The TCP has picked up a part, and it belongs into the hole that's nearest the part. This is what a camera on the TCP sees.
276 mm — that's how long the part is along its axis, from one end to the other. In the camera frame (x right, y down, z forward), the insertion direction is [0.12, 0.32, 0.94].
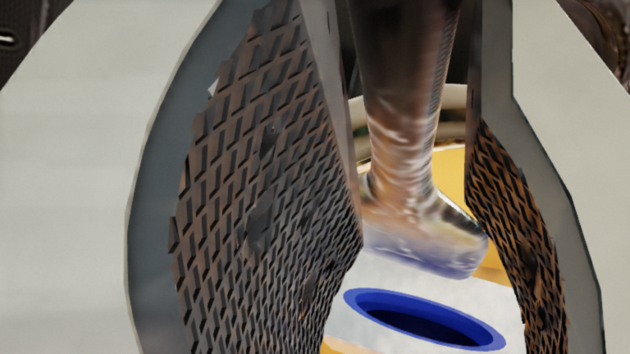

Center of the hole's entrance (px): [422, 318]
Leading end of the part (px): [400, 264]
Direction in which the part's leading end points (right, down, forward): [0.11, 0.32, 0.94]
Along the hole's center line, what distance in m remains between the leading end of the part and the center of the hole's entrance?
Hard to tell when looking along the axis: about 0.021 to 0.046 m. A side view would settle it.
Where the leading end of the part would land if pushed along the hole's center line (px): [402, 285]
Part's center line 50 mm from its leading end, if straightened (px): [397, 215]
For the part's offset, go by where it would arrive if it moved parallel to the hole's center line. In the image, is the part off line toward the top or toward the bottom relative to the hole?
Toward the top
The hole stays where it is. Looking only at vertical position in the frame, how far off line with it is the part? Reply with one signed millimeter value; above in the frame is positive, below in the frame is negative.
+11 mm
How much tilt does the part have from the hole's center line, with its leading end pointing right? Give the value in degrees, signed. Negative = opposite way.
-1.0
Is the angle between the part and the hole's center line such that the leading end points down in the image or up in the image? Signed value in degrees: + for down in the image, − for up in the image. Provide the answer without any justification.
-0.3
